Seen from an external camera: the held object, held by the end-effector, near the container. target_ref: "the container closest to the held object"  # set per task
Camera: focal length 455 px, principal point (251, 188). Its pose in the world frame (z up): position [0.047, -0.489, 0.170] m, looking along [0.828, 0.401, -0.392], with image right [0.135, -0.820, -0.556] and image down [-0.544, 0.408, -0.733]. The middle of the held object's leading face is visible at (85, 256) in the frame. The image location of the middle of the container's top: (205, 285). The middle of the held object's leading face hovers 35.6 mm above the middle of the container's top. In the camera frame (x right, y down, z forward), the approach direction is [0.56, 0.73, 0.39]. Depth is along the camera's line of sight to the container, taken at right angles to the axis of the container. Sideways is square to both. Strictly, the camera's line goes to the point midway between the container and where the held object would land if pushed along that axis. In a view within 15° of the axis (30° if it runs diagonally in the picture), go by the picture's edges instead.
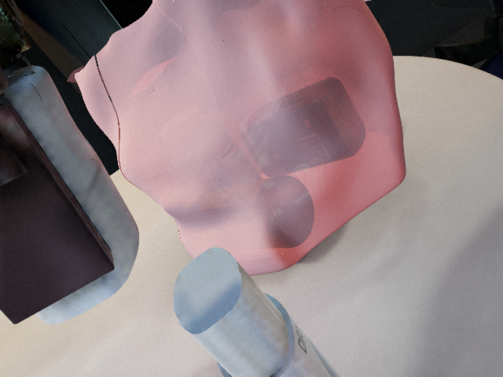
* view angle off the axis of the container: 61°
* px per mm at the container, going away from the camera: 1.5
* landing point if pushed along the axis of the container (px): (173, 341)
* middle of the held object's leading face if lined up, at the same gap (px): (129, 203)

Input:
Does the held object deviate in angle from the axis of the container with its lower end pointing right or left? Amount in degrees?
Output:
10° left

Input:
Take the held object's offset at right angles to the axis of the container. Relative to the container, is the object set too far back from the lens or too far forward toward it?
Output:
Too far forward toward the lens, 10.2 mm.

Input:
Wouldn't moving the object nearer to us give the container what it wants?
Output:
No

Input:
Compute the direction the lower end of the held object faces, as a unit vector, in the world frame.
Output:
[-0.01, 0.23, -0.97]

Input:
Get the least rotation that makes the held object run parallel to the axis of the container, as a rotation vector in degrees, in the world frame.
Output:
[-14, 0, 0]

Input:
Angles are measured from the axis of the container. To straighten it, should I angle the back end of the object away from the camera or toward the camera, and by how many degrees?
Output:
Away from the camera, 9 degrees

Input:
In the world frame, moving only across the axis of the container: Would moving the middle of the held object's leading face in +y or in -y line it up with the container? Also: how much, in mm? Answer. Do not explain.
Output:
5.8 mm -y
